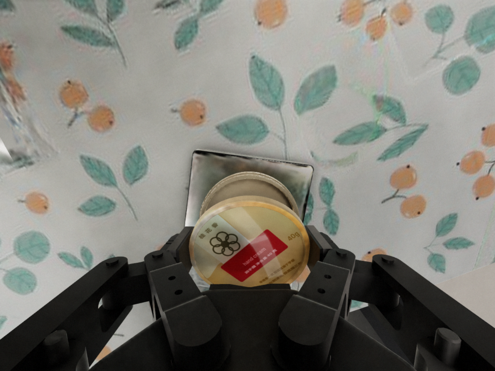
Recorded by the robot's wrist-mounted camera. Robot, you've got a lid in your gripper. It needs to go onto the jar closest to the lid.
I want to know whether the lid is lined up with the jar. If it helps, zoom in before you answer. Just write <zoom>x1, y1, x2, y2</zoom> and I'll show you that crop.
<zoom>170, 140, 360, 330</zoom>
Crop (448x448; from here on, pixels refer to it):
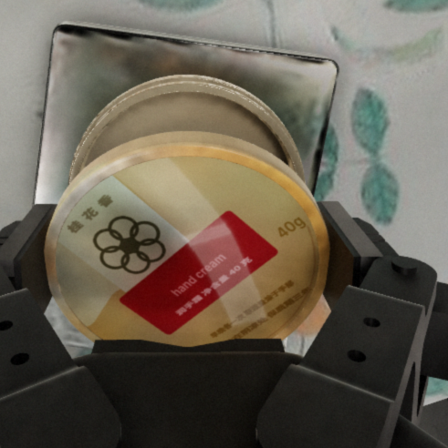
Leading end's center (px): (187, 252)
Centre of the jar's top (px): (187, 202)
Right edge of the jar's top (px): (307, 197)
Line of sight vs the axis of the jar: 20°
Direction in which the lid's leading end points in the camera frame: [0.00, -0.41, 0.91]
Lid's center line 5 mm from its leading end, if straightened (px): (187, 260)
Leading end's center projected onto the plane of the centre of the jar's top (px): (186, 230)
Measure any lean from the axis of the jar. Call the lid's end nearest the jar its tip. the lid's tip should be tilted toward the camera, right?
no
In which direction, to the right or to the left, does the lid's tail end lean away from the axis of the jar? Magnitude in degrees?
Left, 1°
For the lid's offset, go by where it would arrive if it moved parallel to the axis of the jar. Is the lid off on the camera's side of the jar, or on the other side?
the other side
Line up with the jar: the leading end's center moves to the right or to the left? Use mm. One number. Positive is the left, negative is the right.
-1
